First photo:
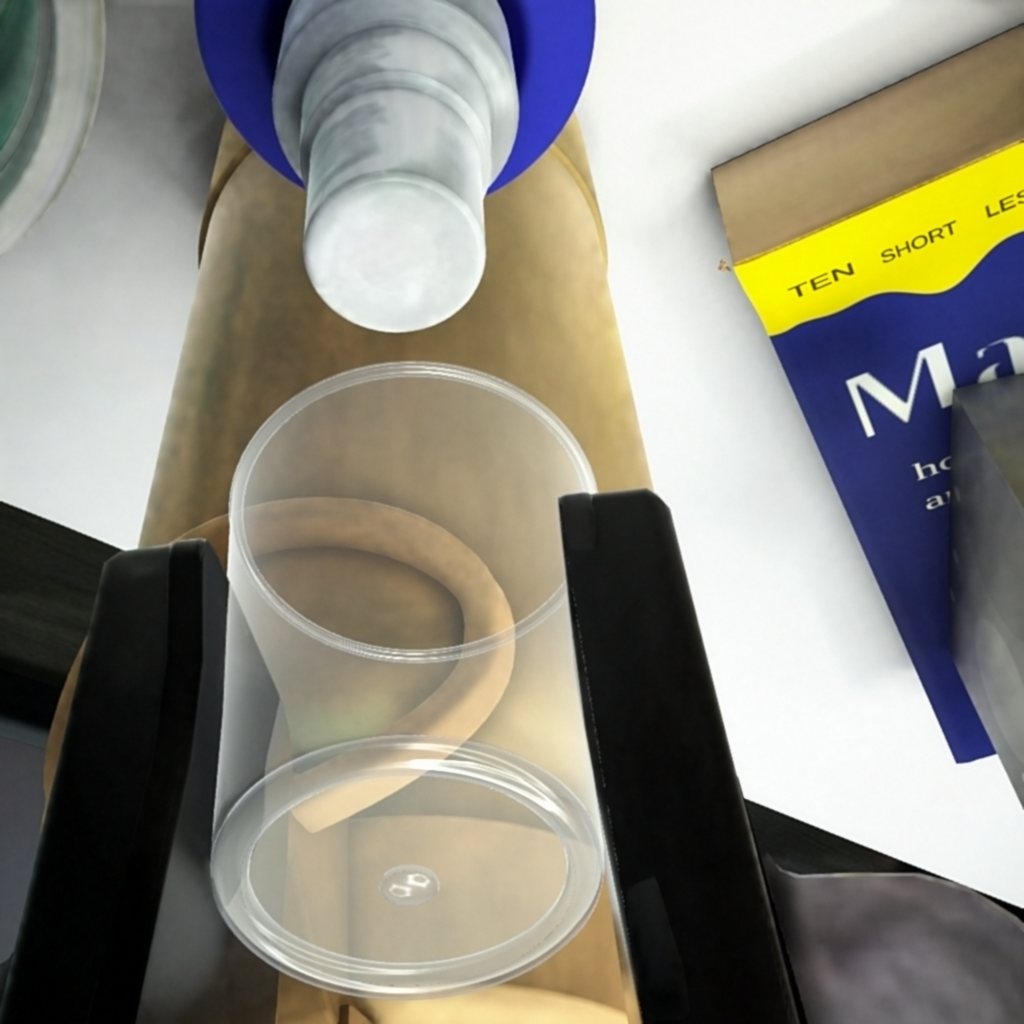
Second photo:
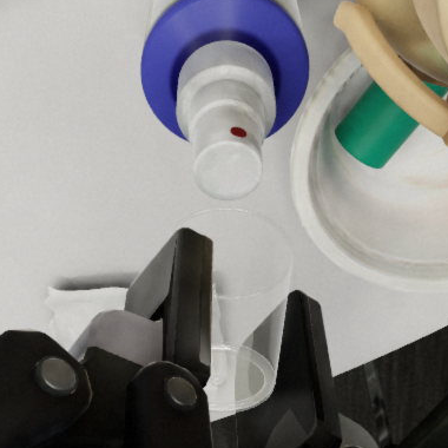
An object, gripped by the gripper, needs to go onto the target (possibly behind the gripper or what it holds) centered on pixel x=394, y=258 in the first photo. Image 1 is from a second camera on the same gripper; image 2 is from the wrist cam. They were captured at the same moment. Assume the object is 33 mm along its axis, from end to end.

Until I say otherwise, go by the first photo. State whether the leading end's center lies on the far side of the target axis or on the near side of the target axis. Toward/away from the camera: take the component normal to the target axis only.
Far side
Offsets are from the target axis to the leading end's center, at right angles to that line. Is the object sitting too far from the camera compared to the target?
Yes
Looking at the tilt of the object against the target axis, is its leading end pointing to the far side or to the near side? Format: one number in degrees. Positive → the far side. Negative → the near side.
8
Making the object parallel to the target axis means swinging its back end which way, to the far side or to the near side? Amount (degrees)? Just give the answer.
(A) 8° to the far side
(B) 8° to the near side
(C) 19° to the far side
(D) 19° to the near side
A
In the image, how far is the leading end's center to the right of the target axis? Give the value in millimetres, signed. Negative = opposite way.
2
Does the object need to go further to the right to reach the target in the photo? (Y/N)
N
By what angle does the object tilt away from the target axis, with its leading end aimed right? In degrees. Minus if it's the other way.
1
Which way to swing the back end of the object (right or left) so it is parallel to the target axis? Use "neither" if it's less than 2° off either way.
neither
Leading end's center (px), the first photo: (416, 521)
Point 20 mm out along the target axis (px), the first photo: (393, 387)
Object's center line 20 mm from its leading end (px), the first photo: (412, 712)
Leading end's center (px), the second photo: (228, 254)
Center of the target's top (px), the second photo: (227, 172)
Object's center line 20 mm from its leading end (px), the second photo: (222, 326)
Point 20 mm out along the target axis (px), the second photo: (229, 220)
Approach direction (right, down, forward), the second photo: [-0.03, -0.67, 0.75]
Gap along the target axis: 35 mm
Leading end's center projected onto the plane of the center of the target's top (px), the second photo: (225, 165)
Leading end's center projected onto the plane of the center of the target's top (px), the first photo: (413, 268)
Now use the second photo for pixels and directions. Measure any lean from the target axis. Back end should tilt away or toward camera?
toward
